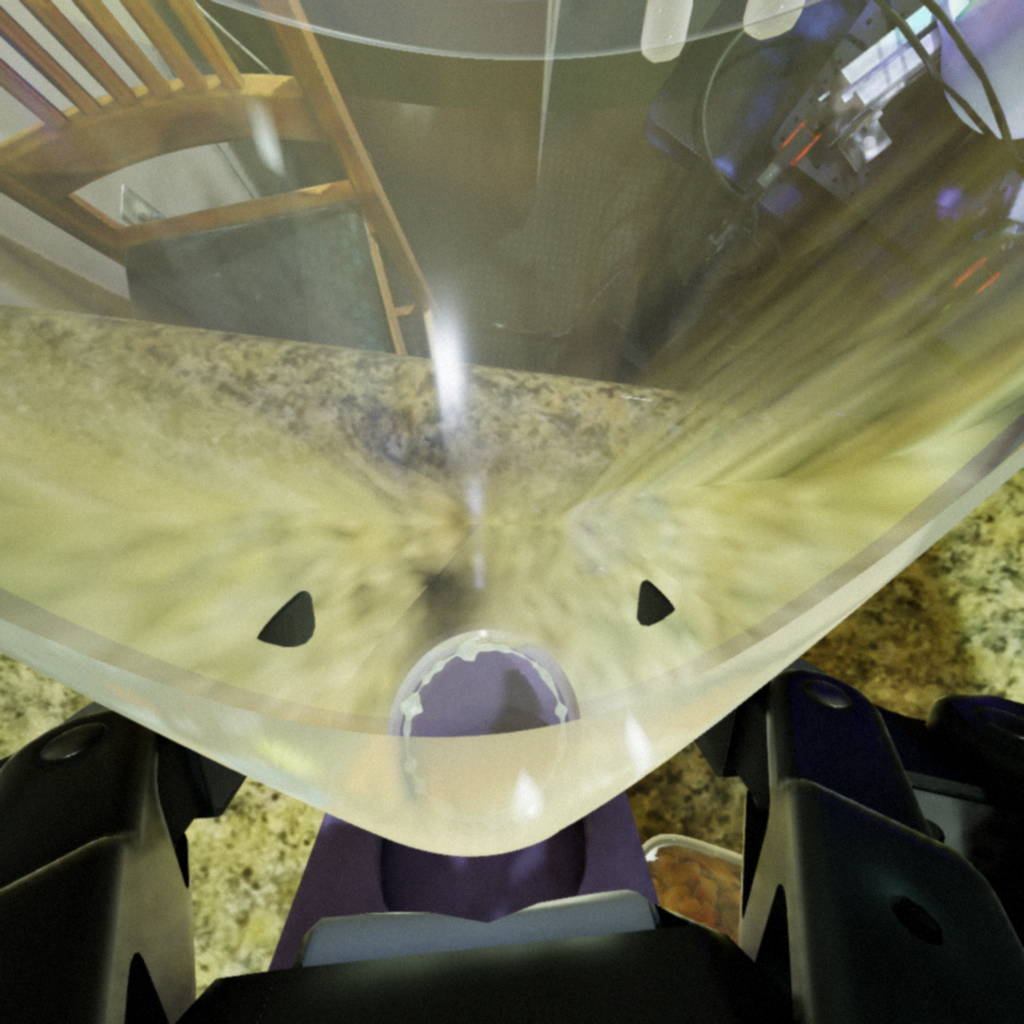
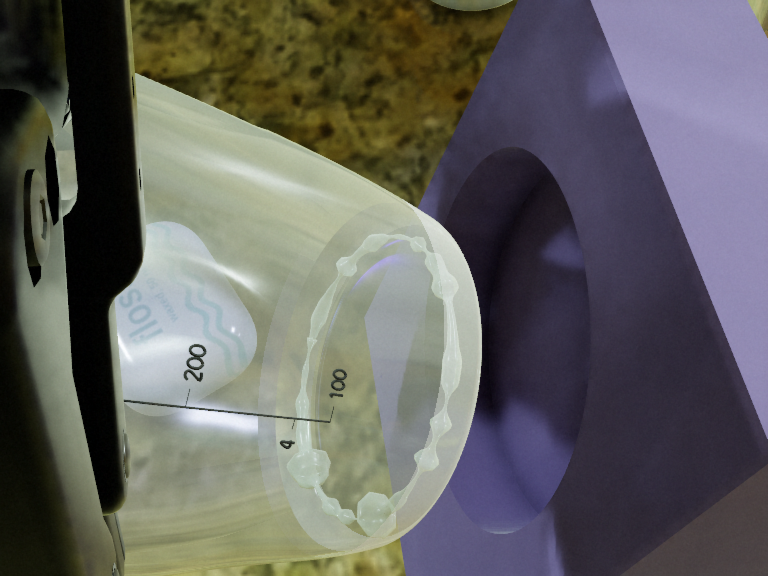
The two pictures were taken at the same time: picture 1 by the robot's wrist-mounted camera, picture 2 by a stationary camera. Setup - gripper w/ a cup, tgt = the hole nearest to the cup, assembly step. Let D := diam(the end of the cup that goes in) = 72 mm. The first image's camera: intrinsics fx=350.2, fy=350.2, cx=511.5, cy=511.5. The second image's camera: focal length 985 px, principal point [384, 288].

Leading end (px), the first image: [485, 723]
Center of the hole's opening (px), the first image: [484, 798]
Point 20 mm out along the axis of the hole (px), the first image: [483, 763]
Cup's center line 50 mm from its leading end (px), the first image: [483, 655]
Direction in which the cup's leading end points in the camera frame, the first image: [-0.03, 0.77, 0.64]
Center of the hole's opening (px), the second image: [492, 339]
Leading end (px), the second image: [388, 379]
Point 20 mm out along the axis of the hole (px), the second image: [394, 335]
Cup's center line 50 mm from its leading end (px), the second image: [149, 335]
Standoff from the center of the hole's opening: 16.1 mm
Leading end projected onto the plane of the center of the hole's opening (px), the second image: [462, 380]
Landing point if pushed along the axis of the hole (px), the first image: [486, 750]

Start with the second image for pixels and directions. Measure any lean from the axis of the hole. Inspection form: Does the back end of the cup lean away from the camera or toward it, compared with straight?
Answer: The back end leans 13° toward the camera.

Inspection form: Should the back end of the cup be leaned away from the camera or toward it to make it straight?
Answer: The back end should be leaned 13° away from the camera.

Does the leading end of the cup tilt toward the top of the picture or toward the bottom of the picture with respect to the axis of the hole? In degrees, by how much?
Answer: Down, 8 deg

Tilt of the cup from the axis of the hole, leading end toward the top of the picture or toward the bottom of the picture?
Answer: Down

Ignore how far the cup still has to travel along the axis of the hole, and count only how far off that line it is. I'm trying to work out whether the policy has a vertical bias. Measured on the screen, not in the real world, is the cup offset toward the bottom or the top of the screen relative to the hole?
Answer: Bottom

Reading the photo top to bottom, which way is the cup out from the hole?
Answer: Toward the bottom

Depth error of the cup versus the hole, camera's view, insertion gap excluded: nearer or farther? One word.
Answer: farther

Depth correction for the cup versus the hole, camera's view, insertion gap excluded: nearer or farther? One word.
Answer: nearer
